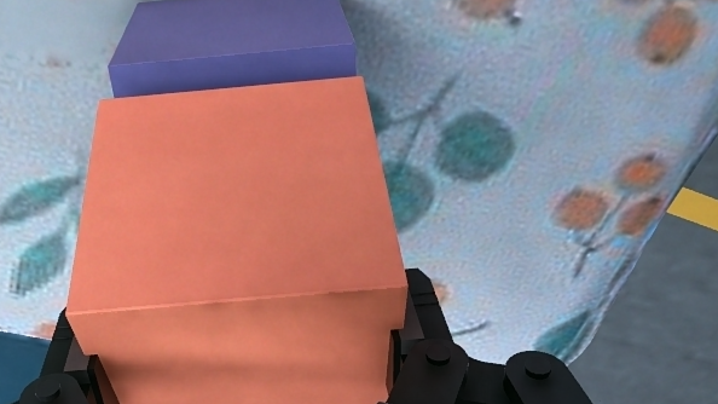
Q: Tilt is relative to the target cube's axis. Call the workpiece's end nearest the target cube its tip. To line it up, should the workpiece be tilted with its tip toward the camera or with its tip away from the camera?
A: Tilt it 16° with its tip away from the camera.
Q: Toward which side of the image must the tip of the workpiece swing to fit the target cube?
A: Right
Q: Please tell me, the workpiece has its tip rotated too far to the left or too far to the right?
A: Too far to the left.
